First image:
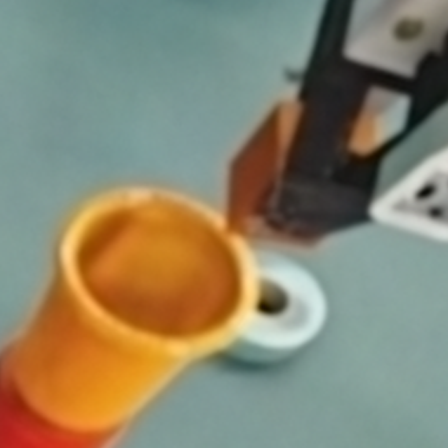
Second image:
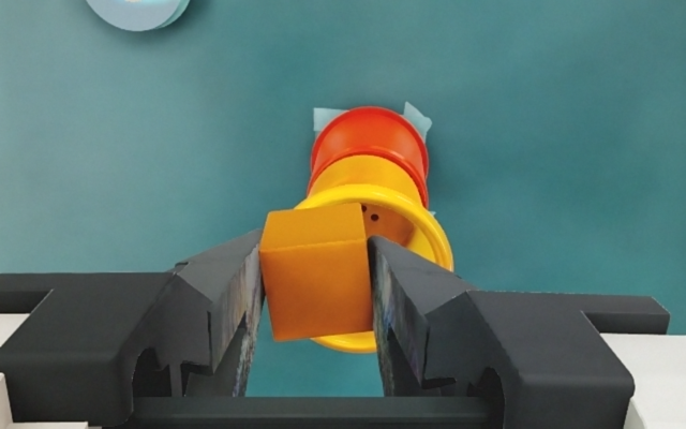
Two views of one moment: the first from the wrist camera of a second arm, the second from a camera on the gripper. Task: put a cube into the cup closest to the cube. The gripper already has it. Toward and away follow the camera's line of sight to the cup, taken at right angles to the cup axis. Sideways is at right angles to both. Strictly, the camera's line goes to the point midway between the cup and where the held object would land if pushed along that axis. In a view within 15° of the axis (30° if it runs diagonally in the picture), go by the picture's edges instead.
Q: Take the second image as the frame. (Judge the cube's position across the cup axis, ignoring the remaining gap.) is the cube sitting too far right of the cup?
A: no
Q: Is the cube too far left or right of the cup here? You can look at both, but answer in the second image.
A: left
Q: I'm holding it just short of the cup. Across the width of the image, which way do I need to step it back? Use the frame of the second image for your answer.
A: To the right.
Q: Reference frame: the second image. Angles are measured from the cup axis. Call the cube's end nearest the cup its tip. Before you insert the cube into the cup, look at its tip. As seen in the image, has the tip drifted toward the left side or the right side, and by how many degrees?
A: The left side, 4.8 degrees
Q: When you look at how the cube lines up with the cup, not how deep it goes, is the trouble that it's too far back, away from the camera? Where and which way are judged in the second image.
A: No
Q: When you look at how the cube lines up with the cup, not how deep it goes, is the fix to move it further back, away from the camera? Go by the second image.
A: Yes
